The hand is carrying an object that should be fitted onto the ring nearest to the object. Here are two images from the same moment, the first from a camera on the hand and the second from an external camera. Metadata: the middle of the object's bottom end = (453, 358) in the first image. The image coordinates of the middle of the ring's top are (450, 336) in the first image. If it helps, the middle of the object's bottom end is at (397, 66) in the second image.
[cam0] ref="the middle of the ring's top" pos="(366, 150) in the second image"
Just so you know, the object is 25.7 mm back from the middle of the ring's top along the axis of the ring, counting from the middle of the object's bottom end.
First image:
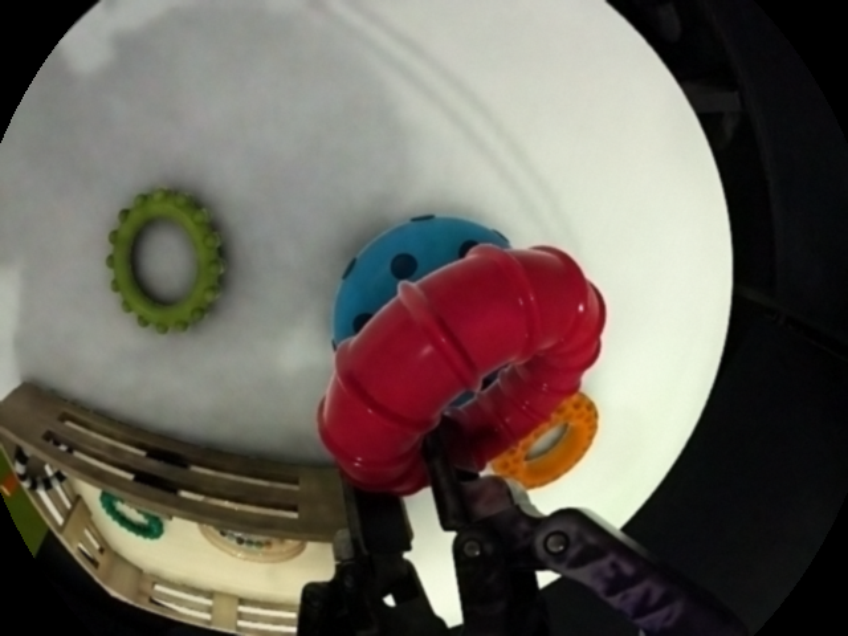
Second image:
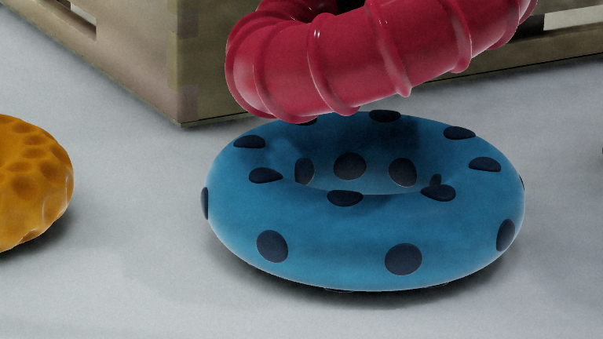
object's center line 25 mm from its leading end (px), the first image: (495, 416)
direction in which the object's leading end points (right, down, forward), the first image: [-0.44, -0.61, 0.66]
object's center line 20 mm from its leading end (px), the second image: (372, 4)
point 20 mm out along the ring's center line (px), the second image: (369, 87)
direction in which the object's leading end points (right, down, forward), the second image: [0.37, 0.89, 0.28]
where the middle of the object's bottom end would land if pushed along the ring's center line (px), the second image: (393, 147)
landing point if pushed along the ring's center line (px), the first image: (432, 329)
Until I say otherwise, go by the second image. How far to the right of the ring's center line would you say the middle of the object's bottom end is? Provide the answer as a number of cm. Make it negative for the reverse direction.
+0.80
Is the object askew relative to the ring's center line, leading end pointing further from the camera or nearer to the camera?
nearer
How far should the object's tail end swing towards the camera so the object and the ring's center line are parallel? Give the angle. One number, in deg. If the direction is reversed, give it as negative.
+3
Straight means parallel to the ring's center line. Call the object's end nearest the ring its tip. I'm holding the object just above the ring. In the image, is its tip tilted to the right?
Yes
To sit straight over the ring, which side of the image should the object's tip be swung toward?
Left
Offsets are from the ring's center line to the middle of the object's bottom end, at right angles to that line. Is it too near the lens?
No
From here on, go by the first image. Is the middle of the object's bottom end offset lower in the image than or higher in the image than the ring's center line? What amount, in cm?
higher, 0.39 cm
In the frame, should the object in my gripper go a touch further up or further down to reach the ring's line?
down
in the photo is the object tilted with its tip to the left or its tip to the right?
left
